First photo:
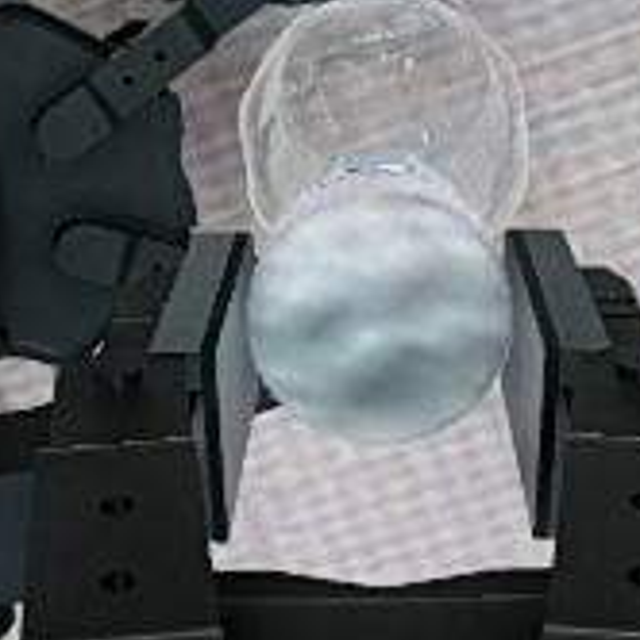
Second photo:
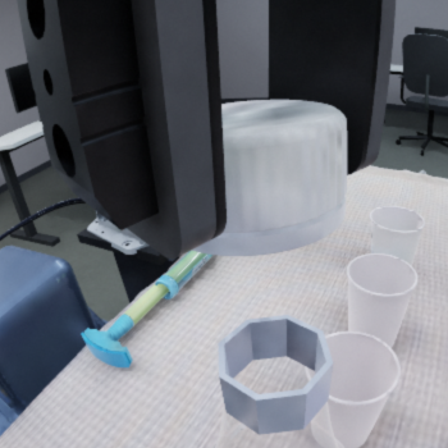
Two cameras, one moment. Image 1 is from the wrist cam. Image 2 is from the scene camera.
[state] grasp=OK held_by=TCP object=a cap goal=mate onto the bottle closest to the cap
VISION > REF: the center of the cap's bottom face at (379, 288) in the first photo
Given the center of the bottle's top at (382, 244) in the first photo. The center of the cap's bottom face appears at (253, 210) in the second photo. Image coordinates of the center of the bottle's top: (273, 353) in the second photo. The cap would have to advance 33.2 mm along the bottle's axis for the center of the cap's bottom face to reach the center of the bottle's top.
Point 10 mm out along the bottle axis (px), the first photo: (381, 261)
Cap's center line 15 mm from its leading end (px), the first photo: (379, 321)
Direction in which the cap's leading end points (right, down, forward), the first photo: [0.04, -0.25, 0.97]
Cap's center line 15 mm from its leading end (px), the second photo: (244, 124)
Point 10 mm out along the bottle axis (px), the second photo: (271, 318)
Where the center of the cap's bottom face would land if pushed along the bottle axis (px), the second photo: (264, 347)
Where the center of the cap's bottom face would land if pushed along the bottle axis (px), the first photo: (381, 226)
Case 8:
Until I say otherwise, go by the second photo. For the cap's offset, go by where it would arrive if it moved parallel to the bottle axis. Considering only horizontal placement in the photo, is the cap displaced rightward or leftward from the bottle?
It's displaced leftward.
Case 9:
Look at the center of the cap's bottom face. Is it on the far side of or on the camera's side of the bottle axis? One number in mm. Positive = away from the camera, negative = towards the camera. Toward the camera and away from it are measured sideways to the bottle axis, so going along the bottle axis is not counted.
2.0
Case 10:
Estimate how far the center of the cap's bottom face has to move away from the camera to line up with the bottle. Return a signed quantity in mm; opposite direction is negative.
-2.0
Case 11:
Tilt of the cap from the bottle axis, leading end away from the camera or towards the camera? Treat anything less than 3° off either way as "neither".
neither
